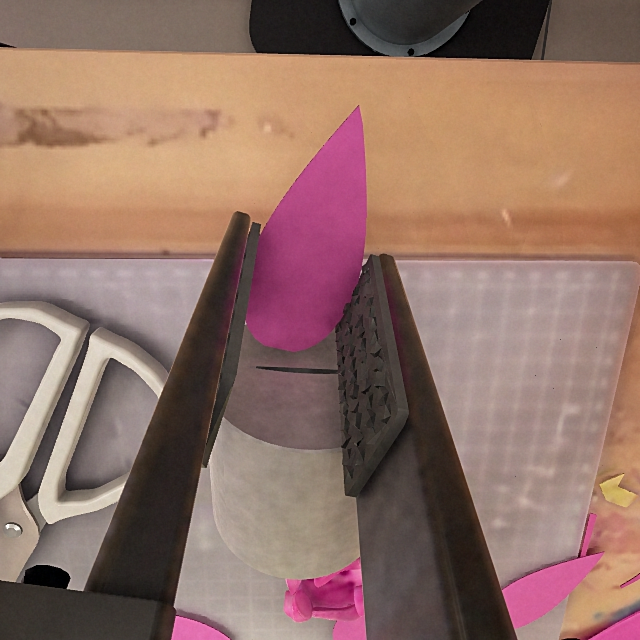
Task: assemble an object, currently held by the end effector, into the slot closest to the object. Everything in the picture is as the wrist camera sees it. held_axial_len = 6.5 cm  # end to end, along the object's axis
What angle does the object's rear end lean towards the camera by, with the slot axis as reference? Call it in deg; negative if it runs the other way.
3
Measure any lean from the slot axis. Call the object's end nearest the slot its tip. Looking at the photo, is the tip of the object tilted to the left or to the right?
To the left.
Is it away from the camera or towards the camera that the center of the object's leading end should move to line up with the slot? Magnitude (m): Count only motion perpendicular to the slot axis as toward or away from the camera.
Towards, 0.0055 m
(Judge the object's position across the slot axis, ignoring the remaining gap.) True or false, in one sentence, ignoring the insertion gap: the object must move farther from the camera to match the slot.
False, it must not move farther from the camera.
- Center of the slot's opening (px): (308, 370)
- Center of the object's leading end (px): (279, 348)
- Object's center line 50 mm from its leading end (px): (336, 176)
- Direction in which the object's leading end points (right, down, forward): [-0.28, 0.75, 0.60]
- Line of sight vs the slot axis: 49 degrees
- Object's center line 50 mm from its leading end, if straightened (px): (285, 162)
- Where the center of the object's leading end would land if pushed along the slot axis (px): (278, 355)
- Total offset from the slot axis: 0.0097 m
